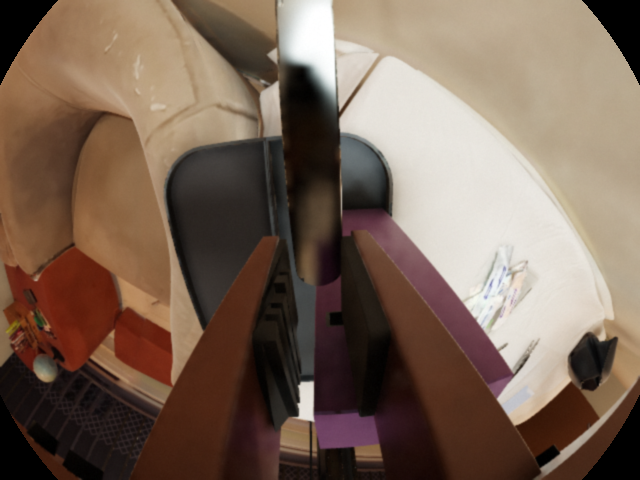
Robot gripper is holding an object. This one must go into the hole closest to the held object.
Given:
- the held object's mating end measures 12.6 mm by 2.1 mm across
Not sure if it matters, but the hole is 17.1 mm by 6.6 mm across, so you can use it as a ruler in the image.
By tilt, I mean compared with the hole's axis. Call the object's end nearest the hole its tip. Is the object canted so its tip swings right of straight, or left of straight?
Left

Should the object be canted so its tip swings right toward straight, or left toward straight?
Right

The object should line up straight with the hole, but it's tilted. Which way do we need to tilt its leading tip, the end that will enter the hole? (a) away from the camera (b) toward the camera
b

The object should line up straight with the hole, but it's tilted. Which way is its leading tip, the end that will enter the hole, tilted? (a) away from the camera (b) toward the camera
a

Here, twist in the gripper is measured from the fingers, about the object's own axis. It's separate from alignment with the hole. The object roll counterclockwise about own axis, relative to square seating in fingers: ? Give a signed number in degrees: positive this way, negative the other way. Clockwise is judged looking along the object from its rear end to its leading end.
0

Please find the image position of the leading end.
(319, 283)

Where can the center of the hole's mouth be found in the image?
(356, 317)

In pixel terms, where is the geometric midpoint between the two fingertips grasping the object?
(317, 279)

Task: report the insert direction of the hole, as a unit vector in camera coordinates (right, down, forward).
[0.06, 0.92, 0.38]

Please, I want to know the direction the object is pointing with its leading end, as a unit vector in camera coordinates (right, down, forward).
[0.04, 0.82, 0.56]

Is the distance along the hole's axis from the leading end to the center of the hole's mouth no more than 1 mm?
No

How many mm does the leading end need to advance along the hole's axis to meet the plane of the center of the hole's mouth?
14 mm

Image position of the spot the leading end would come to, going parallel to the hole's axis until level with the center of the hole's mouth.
(322, 319)
